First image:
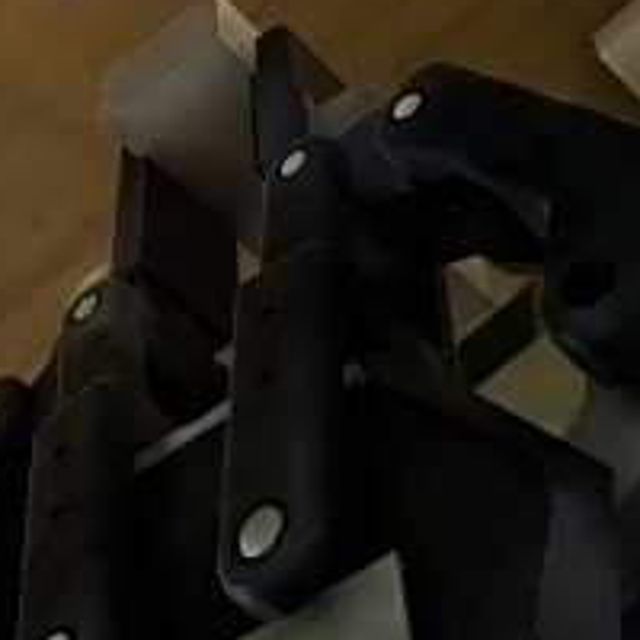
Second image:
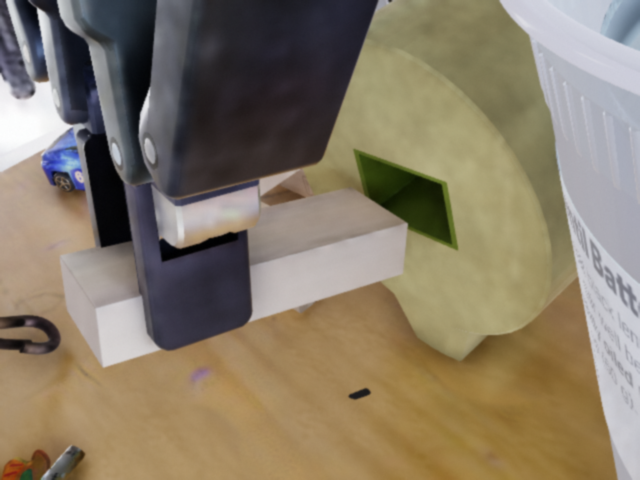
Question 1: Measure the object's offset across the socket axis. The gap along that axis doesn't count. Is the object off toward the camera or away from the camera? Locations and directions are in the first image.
away from the camera
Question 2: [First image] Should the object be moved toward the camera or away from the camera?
toward the camera
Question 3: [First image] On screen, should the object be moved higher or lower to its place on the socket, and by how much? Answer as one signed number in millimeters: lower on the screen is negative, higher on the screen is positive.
-1.1 mm
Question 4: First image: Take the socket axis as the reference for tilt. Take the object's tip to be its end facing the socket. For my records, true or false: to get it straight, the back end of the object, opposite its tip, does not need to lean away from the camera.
False
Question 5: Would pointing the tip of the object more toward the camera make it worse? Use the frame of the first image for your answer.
No
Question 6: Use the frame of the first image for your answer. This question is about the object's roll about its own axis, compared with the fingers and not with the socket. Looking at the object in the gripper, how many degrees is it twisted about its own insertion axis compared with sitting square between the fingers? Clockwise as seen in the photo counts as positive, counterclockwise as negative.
1.6°
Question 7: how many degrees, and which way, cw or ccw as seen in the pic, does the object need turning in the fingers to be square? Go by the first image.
1.6° ccw
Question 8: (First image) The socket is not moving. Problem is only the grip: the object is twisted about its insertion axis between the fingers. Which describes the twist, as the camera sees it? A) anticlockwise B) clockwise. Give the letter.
B
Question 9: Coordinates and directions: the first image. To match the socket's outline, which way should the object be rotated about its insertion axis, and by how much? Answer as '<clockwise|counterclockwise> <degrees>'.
counterclockwise 1.6
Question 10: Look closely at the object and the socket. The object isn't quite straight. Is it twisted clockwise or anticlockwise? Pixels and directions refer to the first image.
clockwise
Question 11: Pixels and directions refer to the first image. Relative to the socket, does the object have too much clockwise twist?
Yes.
